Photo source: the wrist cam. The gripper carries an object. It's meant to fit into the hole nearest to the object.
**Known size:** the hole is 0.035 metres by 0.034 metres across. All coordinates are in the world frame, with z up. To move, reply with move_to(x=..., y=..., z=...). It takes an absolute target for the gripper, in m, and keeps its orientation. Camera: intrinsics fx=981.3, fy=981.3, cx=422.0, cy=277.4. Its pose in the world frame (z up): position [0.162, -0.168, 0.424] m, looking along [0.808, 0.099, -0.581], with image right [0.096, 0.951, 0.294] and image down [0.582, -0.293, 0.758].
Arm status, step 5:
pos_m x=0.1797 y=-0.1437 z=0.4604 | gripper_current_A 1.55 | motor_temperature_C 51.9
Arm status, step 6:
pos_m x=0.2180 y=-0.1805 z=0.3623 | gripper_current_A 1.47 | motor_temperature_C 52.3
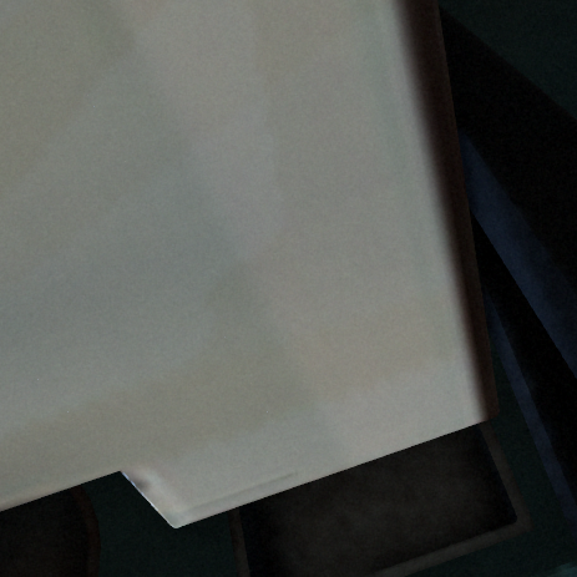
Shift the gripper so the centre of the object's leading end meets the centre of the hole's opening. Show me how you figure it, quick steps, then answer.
Now at x=0.2180 y=-0.1805 z=0.3623
Move by x=0.0302 y=0.0013 z=-0.0019
x: 0.2180 + 0.0302 = 0.2482
y: -0.1805 + 0.0013 = -0.1792
z: 0.3623 - 0.0019 = 0.3604
=> move_to(x=0.2482, y=-0.1792, z=0.3604)
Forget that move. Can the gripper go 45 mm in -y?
move_to(x=0.2180, y=-0.2255, z=0.3623)
